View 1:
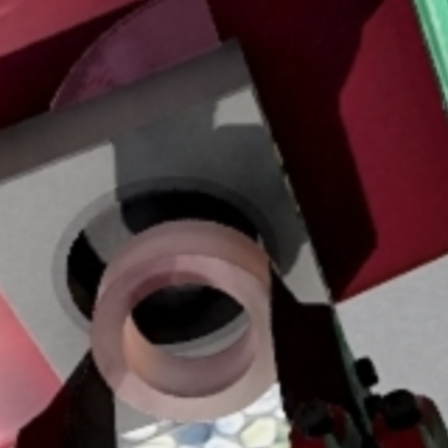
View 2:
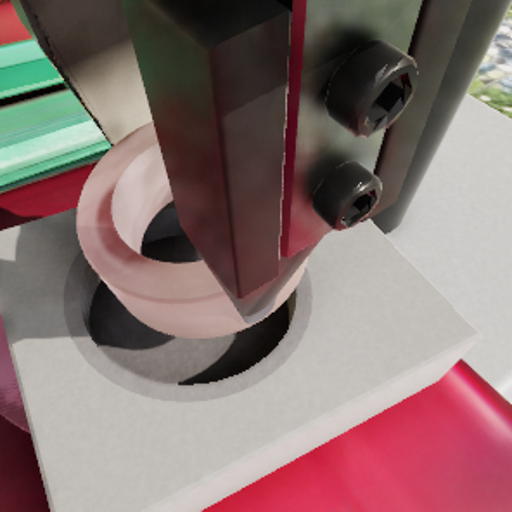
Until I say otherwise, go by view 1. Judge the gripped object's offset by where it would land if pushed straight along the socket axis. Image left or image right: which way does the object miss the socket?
Image right
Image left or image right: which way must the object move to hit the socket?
Image left
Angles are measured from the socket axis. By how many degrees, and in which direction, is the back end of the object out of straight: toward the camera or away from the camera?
13°, toward the camera
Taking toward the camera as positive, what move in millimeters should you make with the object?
5 mm
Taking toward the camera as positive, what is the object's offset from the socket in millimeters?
-5 mm
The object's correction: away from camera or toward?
Toward the camera.
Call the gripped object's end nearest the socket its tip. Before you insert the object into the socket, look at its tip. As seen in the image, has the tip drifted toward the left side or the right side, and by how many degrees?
The right side, 6 degrees
